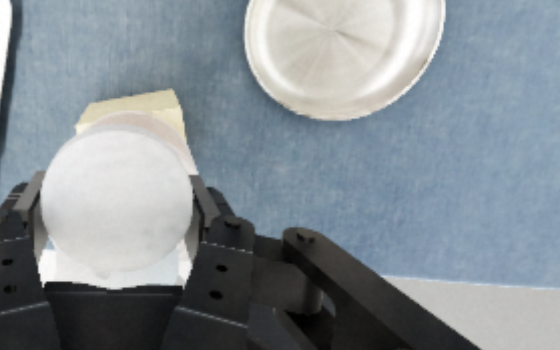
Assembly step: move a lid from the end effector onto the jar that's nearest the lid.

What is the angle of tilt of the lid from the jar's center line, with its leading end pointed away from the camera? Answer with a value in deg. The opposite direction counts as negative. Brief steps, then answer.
If it were straight, the lid would be seen about 26° from end-on
It's seen about 25° from end-on
Its back end leans 26 - 25 = 1° closer to the camera, so its leading end points farther from the camera
So: +1
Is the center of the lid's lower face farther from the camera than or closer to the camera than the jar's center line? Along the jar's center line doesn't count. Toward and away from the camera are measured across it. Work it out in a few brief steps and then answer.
Leading end at x=117, y=192, jar at x=116, y=262
Gap along the axis ≈ 2.3 mm
Pushed straight on, it lands at x=117, y=190
Its miss has a component of 71.6 px closer to the camera
Scale that way ≈ 2.39 px/mm
Offset = 71.6 / 2.39 = 30.0 mm
So: Closer
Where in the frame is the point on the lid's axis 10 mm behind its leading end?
x=116, y=205
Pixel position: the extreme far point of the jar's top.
x=110, y=315
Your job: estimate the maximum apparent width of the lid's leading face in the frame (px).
143
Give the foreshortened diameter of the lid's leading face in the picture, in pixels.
133
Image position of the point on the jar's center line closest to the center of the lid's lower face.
x=116, y=265
